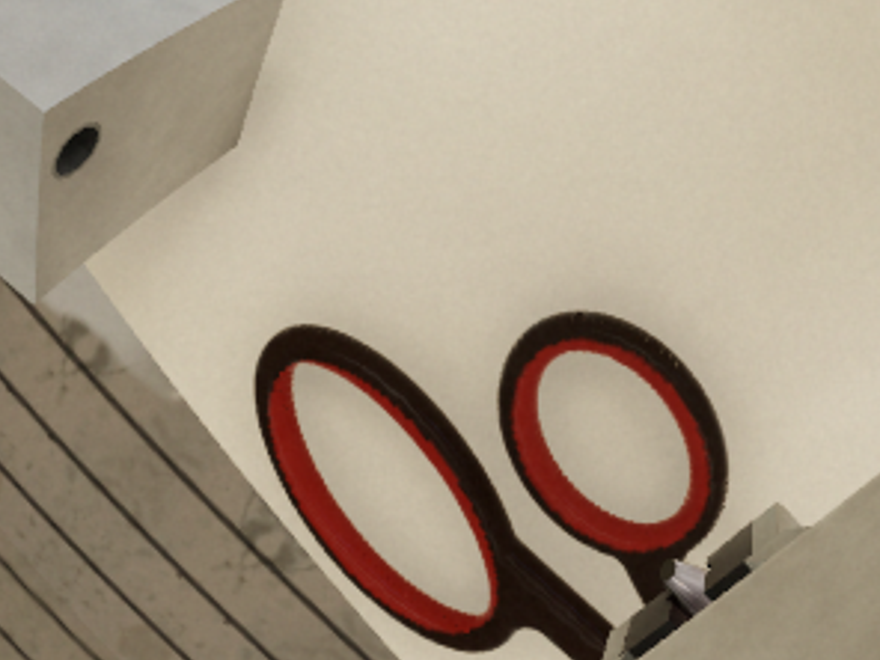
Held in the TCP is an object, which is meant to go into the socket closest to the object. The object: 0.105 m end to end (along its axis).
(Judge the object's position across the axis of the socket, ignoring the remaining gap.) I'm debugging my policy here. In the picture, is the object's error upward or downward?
Upward
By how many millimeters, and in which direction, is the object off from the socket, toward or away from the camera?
3 mm toward the camera
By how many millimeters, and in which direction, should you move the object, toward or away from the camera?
3 mm away from the camera
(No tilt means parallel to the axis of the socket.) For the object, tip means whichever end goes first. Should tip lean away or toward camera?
away
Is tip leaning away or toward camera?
toward
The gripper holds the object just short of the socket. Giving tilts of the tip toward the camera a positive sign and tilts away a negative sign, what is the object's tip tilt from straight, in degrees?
+30°
